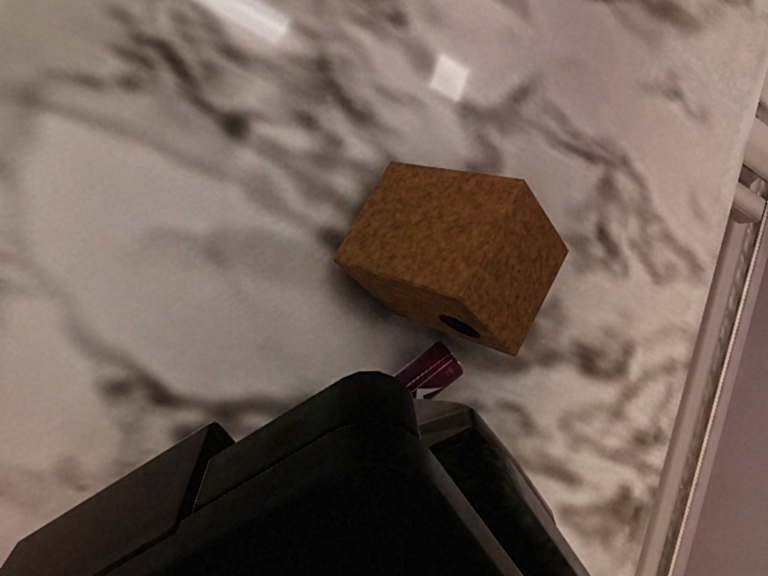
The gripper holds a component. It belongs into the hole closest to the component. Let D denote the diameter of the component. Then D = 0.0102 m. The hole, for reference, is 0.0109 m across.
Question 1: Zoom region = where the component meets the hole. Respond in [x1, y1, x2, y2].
[390, 240, 560, 410]
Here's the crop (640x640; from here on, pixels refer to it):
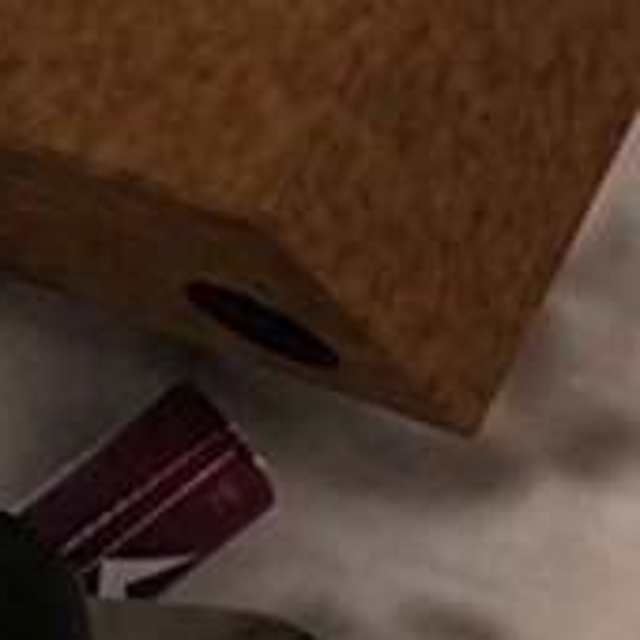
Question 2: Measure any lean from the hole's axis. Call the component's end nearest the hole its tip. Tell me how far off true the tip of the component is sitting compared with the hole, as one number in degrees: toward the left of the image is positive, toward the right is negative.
-23°
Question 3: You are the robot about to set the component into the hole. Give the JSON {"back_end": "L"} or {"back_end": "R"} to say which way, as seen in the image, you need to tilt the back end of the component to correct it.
{"back_end": "R"}
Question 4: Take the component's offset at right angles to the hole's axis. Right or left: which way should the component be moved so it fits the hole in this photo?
left
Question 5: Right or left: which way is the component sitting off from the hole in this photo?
right
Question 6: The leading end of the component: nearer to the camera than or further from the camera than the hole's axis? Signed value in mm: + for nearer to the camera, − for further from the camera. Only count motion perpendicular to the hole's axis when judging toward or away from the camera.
-8.6
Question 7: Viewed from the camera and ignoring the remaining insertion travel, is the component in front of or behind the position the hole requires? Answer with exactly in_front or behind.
behind
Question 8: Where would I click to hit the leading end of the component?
(234, 437)
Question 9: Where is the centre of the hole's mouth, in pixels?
(261, 326)
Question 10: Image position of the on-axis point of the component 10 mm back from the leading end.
(113, 533)
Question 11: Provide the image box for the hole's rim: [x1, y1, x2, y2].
[184, 281, 340, 370]
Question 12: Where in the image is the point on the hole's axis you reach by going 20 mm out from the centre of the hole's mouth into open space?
(111, 611)
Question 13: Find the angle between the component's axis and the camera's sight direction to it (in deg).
81 deg
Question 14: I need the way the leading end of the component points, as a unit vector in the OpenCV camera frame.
[0.79, -0.60, 0.14]
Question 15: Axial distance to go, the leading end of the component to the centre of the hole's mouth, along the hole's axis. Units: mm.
5.5 mm
